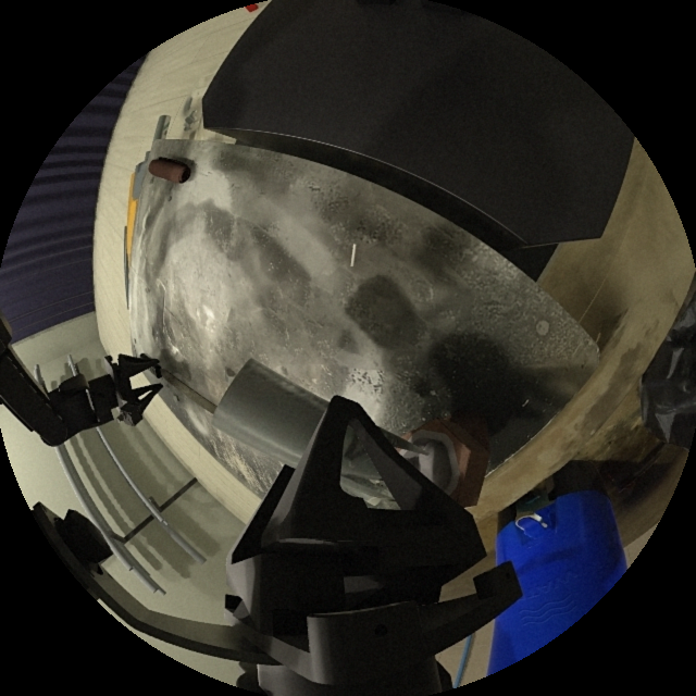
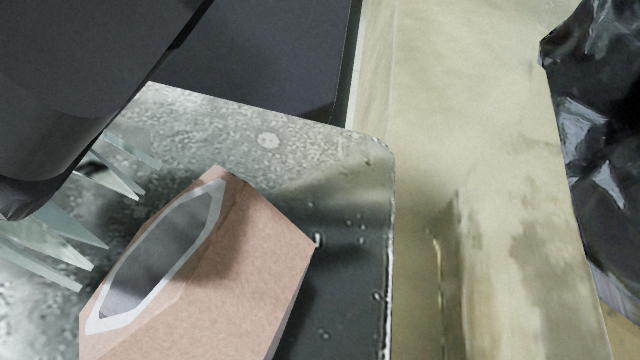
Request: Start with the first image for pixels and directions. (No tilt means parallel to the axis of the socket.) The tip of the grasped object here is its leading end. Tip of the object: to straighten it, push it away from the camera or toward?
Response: Away

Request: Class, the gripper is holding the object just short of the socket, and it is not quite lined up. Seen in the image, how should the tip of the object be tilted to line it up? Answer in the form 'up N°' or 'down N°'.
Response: up 12°

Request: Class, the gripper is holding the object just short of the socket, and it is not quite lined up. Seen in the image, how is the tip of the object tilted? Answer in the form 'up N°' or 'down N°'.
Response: down 12°

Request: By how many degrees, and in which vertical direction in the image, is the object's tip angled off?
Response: 12° down

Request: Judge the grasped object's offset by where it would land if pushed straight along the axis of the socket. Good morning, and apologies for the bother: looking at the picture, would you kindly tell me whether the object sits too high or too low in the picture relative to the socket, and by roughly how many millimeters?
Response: Too low, by 4.4 mm
